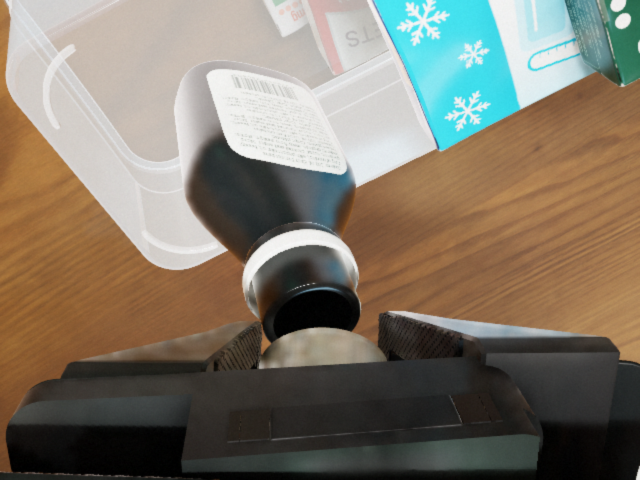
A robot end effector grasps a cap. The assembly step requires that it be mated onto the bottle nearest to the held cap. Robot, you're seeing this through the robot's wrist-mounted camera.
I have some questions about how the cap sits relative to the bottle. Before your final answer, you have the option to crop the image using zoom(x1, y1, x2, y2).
zoom(190, 250, 410, 470)
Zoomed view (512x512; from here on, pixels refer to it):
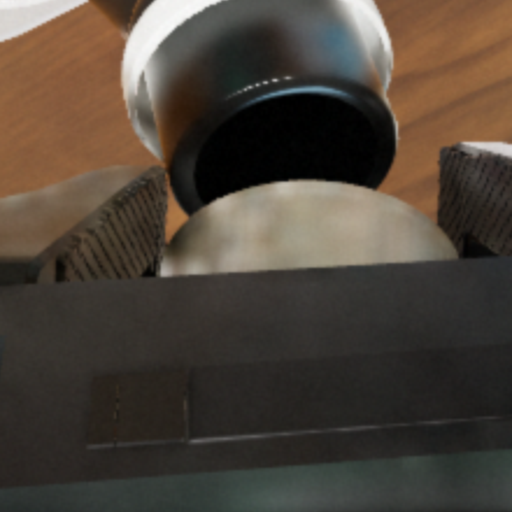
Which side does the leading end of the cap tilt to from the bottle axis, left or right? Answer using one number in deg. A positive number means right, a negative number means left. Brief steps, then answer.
Leading end at (311, 278)
10 mm back along its center line: (309, 361)
If it were straight, that would be at (334, 355)
The difference has a component of 26.0 px left
At about 10.3 px/mm, that's 26.0 / 10.3 = 2.5 mm
Its tail end leans asin(2.5 / 10) = 14° that way, so its leading end points right
Answer: 14
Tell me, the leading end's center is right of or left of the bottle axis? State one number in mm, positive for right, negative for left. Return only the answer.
-1.0
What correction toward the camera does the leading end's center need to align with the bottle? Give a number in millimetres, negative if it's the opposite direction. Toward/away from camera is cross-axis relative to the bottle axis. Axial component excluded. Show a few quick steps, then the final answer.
Leading end at (311, 278), bottle at (286, 163)
Gap along the axis ≈ 11.9 mm
Pushed straight on, it lands at (285, 195)
Its miss has a component of 29.8 px away from the camera
Scale that way ≈ 6.45 px/mm
Offset = 29.8 / 6.45 = 4.6 mm
Answer: 4.6
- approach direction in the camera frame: [-0.22, -0.61, 0.76]
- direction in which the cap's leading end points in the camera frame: [0.02, -0.67, 0.74]
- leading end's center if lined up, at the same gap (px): (312, 247)
